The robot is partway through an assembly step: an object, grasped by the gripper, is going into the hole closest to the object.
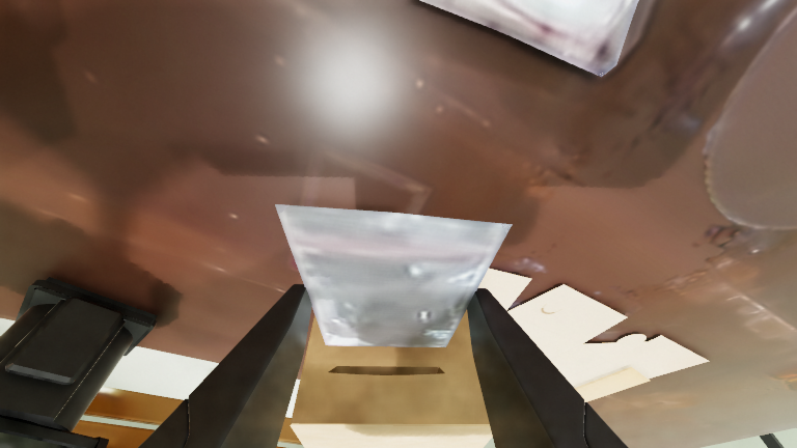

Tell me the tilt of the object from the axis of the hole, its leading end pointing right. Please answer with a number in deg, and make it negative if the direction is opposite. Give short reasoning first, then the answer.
Leading end at (386, 345)
50 mm back along its center line: (388, 281)
If it were straight, that would be at (388, 262)
The difference has a component of 0.5 px right
At about 3.56 px/mm, that's 0.5 / 3.56 = 0.1 mm
Its tail end leans asin(0.1 / 50) = 0° that way
So: 0

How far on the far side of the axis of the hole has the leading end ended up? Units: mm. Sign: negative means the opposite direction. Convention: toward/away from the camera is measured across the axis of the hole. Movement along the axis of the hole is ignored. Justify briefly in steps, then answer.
Leading end at (386, 345), hole at (386, 370)
Gap along the axis ≈ 16.7 mm
Pushed straight in, it lands at (385, 364)
Its miss has a component of 6.7 px away from the camera
Scale that way ≈ 2.36 px/mm
Offset = 6.7 / 2.36 = 2.8 mm
So: 2.8

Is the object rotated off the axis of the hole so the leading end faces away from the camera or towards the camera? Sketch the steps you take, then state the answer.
If it were straight, the object would be seen about 26° from end-on
It's seen about 19° from end-on
Its tail end leans 26 - 19 = 7° towards the camera, so its leading end points away from the camera
So: Away

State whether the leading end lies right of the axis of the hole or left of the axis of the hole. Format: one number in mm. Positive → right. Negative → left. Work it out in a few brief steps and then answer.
Leading end at (386, 345), hole at (386, 370)
Gap along the axis ≈ 16.7 mm
Pushed straight in, it lands at (385, 364)
Its miss has a component of 1.2 px left
Scale that way ≈ 2.32 px/mm
Offset = 1.2 / 2.32 = 0.5 mm
So: -0.5

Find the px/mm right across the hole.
2.3

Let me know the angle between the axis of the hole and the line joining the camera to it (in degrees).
22

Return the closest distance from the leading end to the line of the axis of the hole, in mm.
2.9
